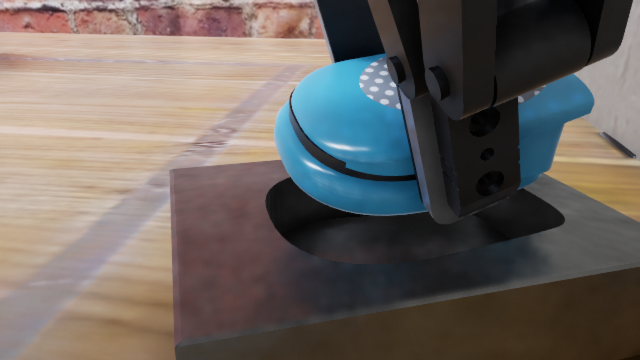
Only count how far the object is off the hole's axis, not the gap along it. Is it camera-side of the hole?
No.
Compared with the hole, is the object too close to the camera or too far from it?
Too far
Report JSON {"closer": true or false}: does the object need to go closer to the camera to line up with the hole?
{"closer": true}
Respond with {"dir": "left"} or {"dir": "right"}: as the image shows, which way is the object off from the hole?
{"dir": "left"}
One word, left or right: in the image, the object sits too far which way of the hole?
left
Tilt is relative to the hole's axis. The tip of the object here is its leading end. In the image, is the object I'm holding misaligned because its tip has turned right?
No
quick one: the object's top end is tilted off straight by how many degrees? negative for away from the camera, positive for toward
+12°
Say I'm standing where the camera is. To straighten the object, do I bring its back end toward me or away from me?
Away
